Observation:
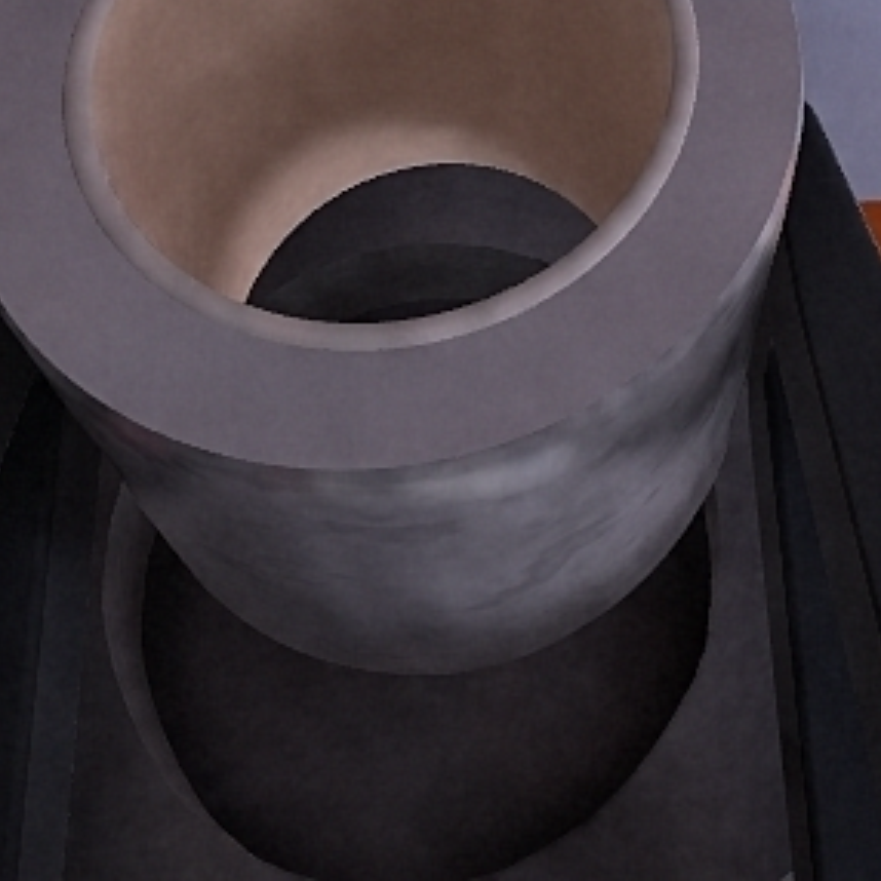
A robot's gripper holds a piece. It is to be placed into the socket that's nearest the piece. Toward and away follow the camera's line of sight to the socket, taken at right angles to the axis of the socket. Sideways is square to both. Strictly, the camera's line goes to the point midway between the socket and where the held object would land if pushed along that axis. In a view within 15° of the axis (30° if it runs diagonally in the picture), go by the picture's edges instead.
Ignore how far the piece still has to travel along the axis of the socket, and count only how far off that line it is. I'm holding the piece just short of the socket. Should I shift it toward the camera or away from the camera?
I should shift it toward the camera.

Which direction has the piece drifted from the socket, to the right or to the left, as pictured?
It has drifted to the right.
